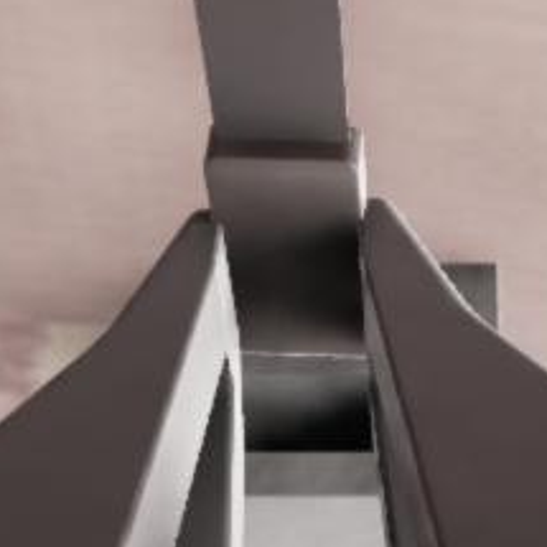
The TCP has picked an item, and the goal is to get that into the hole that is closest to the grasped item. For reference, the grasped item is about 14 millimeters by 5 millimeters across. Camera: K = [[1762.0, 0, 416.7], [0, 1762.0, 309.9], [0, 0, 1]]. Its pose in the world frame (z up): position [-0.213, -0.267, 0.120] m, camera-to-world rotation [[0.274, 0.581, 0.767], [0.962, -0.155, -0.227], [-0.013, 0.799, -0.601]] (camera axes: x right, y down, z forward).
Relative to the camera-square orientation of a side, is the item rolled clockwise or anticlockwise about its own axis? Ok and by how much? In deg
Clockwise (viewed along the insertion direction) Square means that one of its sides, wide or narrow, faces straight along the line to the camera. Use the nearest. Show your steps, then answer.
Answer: Across its leading end, its midline runs from x=237, y=336 to x=372, y=341
Square to the camera, that would run from x=236, y=346 to x=372, y=331
So it's rolled about 11° clockwise
Answer: 11° clockwise

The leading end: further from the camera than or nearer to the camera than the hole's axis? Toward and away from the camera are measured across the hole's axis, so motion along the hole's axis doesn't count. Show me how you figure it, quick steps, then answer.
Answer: Leading end at x=304, y=338, hole at x=314, y=412
Gap along the axis ≈ 18.5 mm
Pushed straight in, it lands at x=316, y=436
Its miss has a component of 24.1 px nearer to the camera
Scale that way ≈ 7.47 px/mm
Offset = 24.1 / 7.47 = 3.2 mm
Answer: nearer

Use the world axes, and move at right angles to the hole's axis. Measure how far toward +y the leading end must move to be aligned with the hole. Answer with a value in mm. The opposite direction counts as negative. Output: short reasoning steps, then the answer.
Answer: Move to the right ≈ 0.2 mm, along [0.26, 0.96, -0.14]
Move further from the camera ≈ 3.2 mm, along [-0.04, -0.14, -0.99]
y: 0.2 × 0.96 + 3.2 × -0.14 = -0.3 mm
Answer: -0.3

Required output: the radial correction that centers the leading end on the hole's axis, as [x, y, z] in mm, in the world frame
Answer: [-0.1, -0.3, -3.2]

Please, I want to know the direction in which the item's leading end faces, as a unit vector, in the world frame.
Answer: [0.97, -0.26, 0.00]

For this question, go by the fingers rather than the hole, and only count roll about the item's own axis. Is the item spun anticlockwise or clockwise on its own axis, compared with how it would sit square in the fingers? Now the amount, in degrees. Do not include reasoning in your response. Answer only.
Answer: 8° clockwise

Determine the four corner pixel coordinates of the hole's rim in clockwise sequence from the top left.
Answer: x=231, y=374, x=402, y=373, x=400, y=452, x=224, y=451

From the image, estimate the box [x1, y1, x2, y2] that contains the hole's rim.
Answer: [224, 373, 402, 452]

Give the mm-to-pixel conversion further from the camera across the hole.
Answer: 7.4

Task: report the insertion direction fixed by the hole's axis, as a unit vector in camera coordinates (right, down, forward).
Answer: [0.02, 0.60, 0.80]

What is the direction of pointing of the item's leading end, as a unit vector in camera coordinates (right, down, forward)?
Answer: [0.02, 0.60, 0.80]

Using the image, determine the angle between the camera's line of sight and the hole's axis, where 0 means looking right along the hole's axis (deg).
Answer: 34

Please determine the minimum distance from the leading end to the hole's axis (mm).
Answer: 3.2
